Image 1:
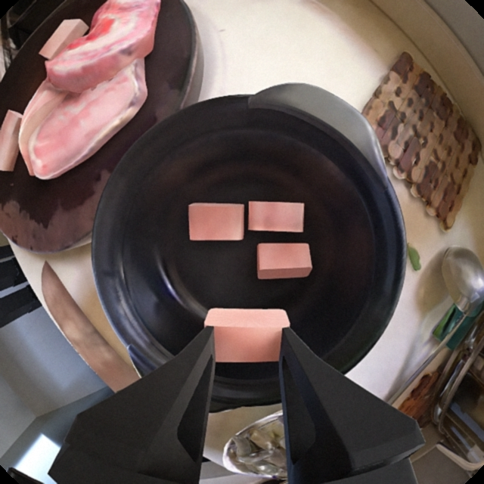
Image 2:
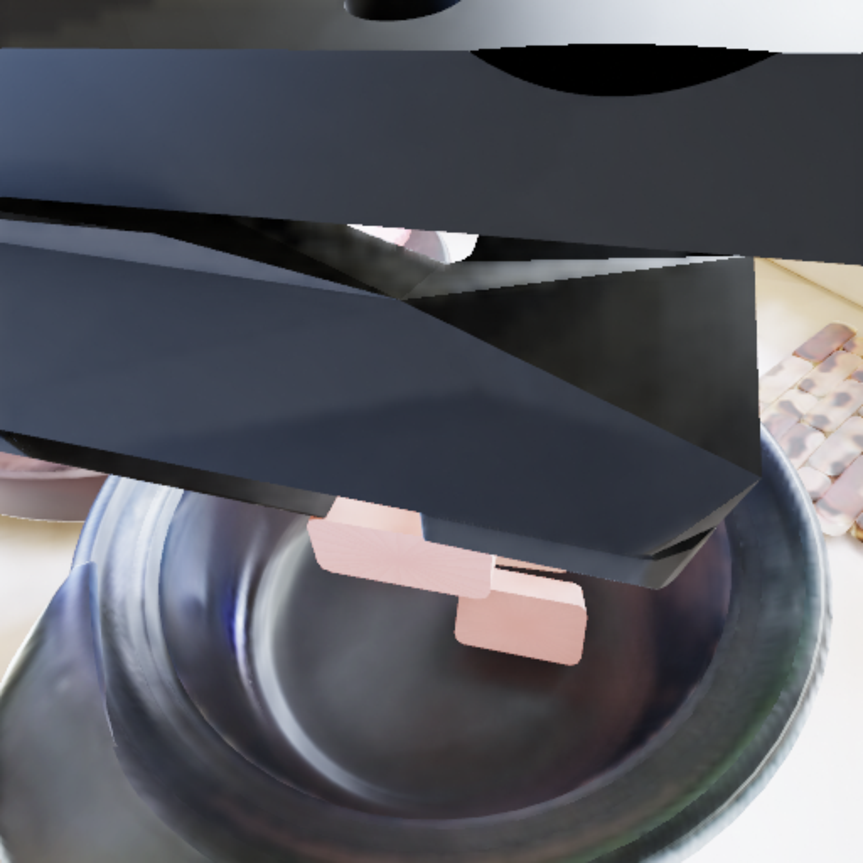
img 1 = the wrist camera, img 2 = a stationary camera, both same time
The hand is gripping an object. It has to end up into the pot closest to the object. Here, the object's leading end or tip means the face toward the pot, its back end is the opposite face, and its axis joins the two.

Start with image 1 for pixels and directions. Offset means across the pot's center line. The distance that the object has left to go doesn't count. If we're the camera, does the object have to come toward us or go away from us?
toward us
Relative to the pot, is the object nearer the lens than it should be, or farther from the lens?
Farther
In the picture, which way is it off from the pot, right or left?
right
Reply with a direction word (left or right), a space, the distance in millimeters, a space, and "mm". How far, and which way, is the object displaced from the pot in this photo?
right 4 mm
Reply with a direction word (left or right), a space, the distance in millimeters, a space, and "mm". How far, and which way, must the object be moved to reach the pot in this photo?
left 4 mm
